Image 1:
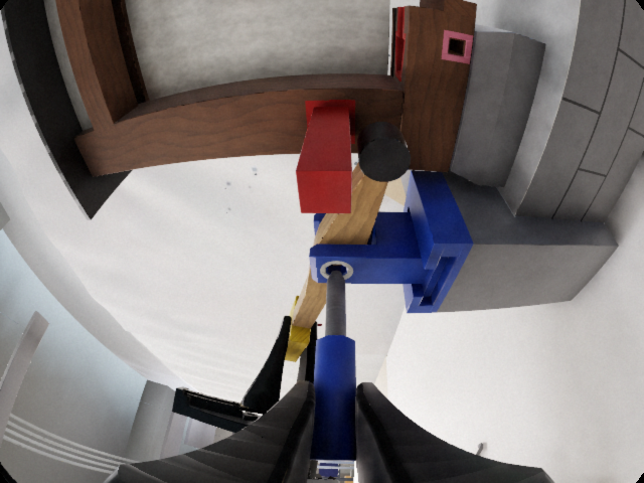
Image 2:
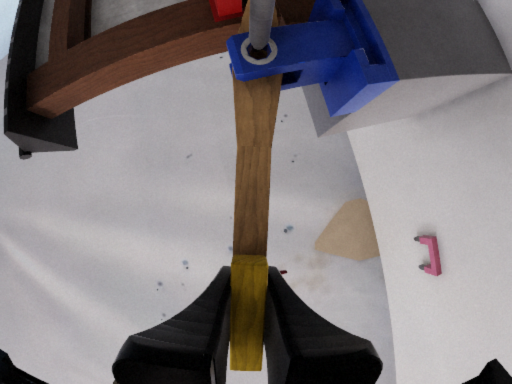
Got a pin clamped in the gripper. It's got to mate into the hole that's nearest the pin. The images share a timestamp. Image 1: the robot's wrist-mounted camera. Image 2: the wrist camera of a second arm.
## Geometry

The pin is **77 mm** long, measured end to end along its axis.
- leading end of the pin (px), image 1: (336, 273)
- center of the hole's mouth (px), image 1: (336, 271)
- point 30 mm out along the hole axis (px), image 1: (335, 332)
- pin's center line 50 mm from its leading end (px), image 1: (334, 383)
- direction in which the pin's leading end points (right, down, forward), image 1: [0.04, -0.68, 0.73]
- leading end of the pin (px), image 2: (258, 45)
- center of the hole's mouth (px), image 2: (259, 49)
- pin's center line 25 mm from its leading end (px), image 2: (262, 3)
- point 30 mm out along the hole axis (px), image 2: (264, 3)
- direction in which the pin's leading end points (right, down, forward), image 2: [-0.04, 0.07, 1.00]
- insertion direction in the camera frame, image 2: [-0.05, -0.01, 1.00]
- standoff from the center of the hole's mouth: 2 mm
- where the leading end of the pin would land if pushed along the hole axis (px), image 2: (258, 47)
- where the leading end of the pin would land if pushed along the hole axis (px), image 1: (336, 270)
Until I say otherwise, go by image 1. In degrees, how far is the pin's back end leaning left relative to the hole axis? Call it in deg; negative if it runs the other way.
-1
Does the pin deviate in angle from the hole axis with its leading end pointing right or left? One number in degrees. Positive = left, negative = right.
1
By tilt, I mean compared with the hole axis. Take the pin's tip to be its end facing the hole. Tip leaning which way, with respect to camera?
Away from the camera.
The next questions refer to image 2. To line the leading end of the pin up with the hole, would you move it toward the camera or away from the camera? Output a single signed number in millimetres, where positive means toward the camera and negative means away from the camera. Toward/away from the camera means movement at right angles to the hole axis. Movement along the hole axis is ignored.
1
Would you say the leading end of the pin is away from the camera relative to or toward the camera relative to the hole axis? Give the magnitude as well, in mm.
away, 1 mm
